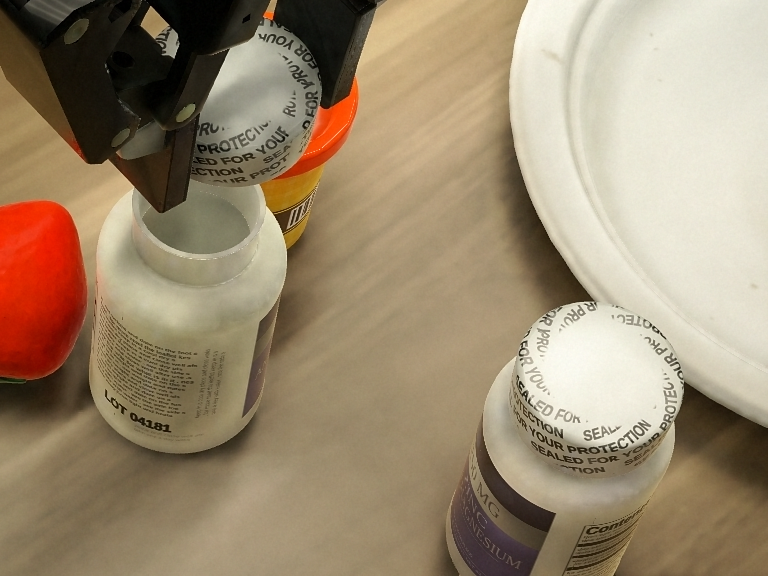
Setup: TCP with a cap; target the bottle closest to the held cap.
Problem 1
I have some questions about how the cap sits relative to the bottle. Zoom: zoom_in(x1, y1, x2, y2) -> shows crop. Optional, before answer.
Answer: zoom_in(60, 0, 380, 320)
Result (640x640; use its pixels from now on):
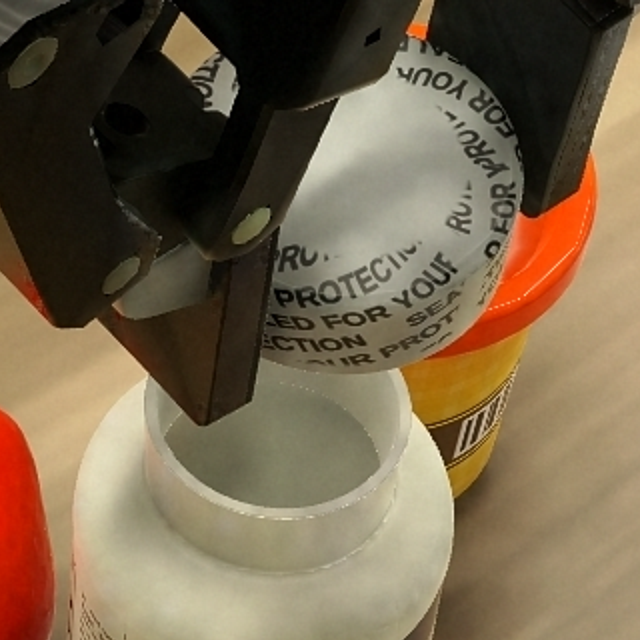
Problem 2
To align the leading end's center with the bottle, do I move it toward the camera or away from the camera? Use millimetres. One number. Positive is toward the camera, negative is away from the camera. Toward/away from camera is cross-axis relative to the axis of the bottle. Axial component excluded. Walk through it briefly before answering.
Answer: Leading end at (334, 241), bottle at (278, 407)
Gap along the axis ≈ 31.2 mm
Pushed straight on, it lands at (311, 400)
Its miss has a component of 10.9 px away from the camera
Scale that way ≈ 6.93 px/mm
Offset = 10.9 / 6.93 = 1.6 mm
=> 1.6
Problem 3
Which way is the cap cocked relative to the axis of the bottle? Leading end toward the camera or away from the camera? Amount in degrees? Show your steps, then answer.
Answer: If it were straight, the cap would be seen about 37° from end-on
It's seen about 36° from end-on
Its rear end leans 37 - 36 = 1° toward the camera, so its leading end points away from the camera
=> Away, 1°
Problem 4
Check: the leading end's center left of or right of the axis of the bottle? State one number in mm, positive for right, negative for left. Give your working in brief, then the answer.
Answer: Leading end at (334, 241), bottle at (278, 407)
Gap along the axis ≈ 31.2 mm
Pushed straight on, it lands at (311, 400)
Its miss has a component of 31.8 px right
Scale that way ≈ 8.52 px/mm
Offset = 31.8 / 8.52 = 3.7 mm
=> 3.7
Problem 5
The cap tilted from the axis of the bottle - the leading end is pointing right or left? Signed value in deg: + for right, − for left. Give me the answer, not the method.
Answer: 0
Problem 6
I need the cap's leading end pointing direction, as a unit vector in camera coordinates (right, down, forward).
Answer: [-0.14, 0.52, 0.84]
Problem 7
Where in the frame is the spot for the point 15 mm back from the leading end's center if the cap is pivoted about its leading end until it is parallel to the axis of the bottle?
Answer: (346, 159)
